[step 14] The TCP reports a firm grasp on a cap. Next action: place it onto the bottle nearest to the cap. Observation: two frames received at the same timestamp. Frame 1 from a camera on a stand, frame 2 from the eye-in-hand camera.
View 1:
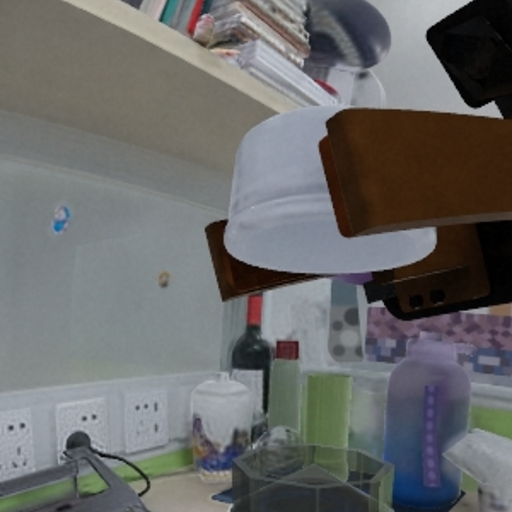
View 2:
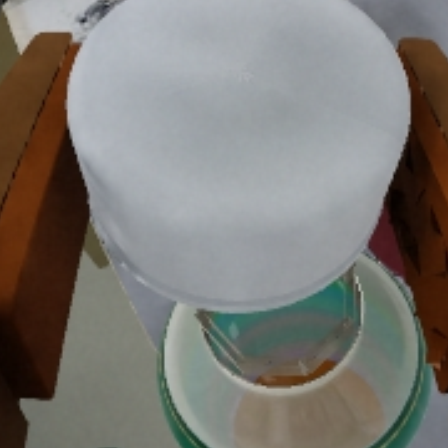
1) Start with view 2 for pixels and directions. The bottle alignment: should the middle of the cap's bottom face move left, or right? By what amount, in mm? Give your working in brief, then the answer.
Bottom at (235, 174), bottle at (275, 289)
Gap along the axis ≈ 31.6 mm
Pushed straight on, it lands at (264, 286)
Its miss has a component of 10.3 px left
Scale that way ≈ 6.74 px/mm
Offset = 10.3 / 6.74 = 1.5 mm
So: 1.5 mm right

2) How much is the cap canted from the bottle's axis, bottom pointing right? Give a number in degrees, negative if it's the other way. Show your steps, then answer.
Bottom at (235, 174)
10 mm back along its center line: (238, 115)
If it were straight, that would be at (221, 115)
The difference has a component of 16.3 px right
At about 11.14 px/mm, that's 16.3 / 11.14 = 1.5 mm
Its top leans asin(1.5 / 10) = 9° that way, so its bottom points left
So: -9

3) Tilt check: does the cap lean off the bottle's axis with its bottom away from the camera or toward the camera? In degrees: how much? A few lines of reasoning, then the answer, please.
Bottom at (235, 174)
10 mm back along its center line: (238, 115)
If it were straight, that would be at (221, 115)
The difference has a component of 3.1 px toward the camera
At about 8.71 px/mm, that's 3.1 / 8.71 = 0.4 mm
Its top leans asin(0.4 / 10) = 2° that way, so its bottom points away from the camera
So: 2° away

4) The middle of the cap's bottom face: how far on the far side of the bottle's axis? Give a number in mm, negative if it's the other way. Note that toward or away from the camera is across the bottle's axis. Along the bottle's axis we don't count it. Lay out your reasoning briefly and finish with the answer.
View 2: bottom at (235, 174), bottle at (275, 289)
View 1: bottom at (330, 249), bottle at (314, 462)
Let g be the gap along the axis, d the offset away from view 2's camera, and s the offset to the right in view 2
s ≈ -1.5 mm
In view 2 it looks 12.4 mm out along the axis: 0.37 g + 0.93 d + 0.02 s = 12.4
In view 1 it looks 30.0 mm out along the axis: 0.96 g - 0.17 d + 0.2 s = 30.0
Solving: g = 31.7 mm, d = 0.8 mm
So: 0.8
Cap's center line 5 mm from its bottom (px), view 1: (330, 217)
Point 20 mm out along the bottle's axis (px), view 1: (320, 329)
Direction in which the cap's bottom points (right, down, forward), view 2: [-0.07, 0.59, 0.80]
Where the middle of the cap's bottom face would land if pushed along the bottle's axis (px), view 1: (316, 465)

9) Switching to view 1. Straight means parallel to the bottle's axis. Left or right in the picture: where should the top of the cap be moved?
Right

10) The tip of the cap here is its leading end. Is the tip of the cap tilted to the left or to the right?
The tip is tilted to the right.

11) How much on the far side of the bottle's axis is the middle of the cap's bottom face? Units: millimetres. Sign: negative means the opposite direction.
-1.7

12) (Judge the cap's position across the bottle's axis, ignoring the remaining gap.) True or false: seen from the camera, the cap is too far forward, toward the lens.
True

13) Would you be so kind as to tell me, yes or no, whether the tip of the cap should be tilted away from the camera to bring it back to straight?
Yes

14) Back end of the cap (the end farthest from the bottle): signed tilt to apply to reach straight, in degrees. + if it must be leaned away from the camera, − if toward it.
-8°
